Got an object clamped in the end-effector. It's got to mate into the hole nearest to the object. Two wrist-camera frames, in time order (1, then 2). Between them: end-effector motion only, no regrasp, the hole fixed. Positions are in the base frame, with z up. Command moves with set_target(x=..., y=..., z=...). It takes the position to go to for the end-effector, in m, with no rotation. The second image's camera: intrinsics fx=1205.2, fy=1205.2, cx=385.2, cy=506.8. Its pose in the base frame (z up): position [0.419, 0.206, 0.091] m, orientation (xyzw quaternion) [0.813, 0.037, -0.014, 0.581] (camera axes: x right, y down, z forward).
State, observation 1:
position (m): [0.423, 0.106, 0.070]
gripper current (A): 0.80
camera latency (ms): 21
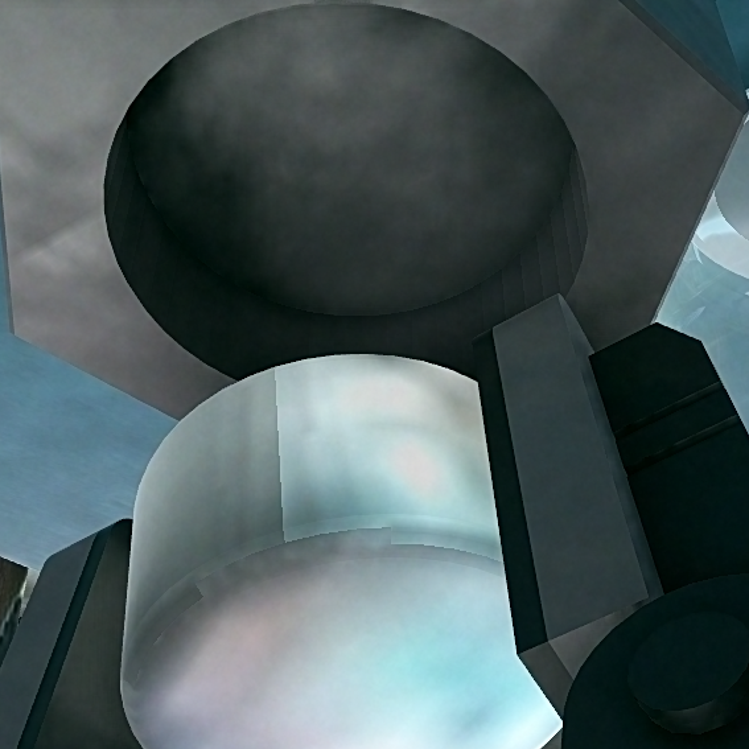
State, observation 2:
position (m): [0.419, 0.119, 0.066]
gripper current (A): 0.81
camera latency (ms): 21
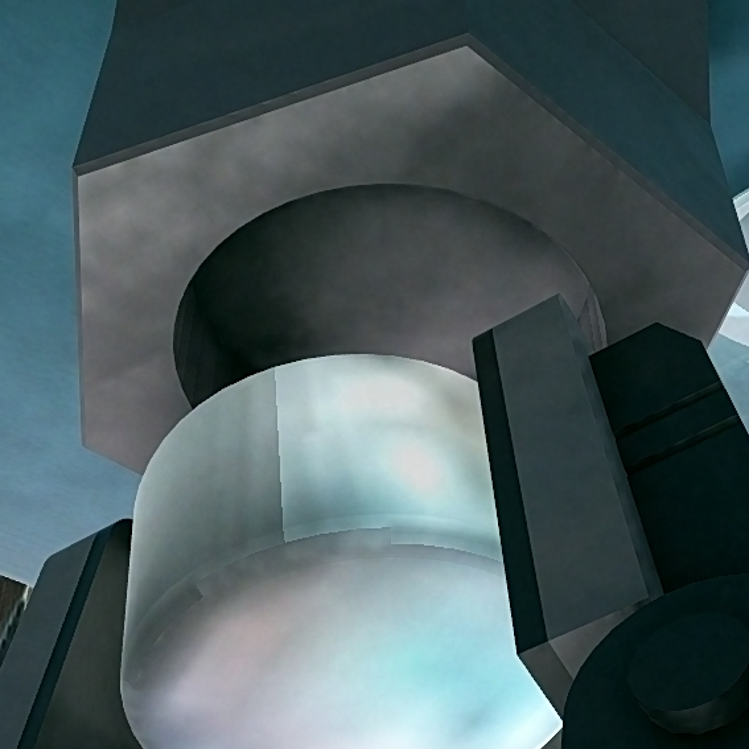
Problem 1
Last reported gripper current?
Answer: 0.81 A
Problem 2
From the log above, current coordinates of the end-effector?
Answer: [0.419, 0.119, 0.066]
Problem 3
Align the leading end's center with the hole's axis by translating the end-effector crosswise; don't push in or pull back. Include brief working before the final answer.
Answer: Now at [0.419, 0.119, 0.066]
Move by [0.003, 0.003, -0.001]
x: 0.419 + 0.003 = 0.422
y: 0.119 + 0.003 = 0.122
z: 0.066 - 0.001 = 0.065
=> set_target(x=0.422, y=0.122, z=0.065)
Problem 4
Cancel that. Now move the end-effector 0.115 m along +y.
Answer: set_target(x=0.419, y=0.234, z=0.066)
